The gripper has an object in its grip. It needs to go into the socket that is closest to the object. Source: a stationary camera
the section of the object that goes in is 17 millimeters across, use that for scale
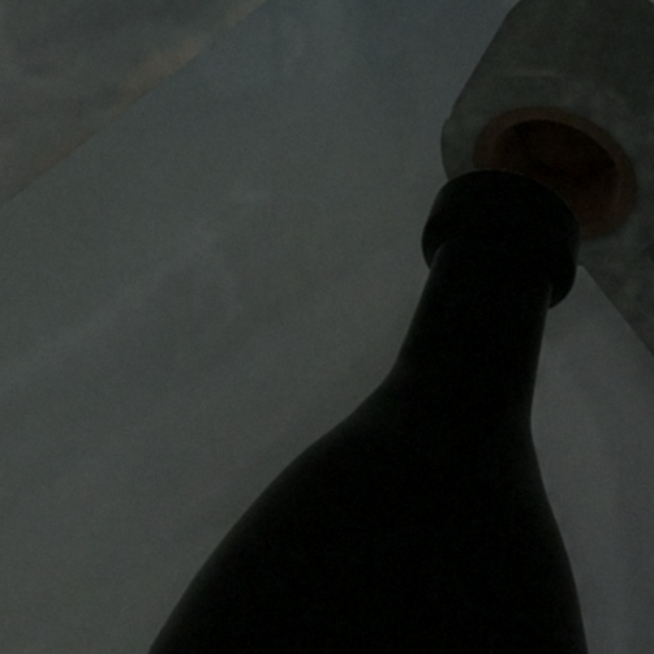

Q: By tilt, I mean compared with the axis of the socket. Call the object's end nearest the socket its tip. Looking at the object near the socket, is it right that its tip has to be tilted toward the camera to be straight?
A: No

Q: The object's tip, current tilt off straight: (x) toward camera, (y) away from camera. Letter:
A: x

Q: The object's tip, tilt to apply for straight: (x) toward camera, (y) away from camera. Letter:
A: y

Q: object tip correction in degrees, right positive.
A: 5.3

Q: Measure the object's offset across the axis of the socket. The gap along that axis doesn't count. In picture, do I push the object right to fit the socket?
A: Yes

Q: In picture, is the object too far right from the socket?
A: No

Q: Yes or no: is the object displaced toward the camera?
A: Yes

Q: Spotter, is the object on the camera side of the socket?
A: Yes

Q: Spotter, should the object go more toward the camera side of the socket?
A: No
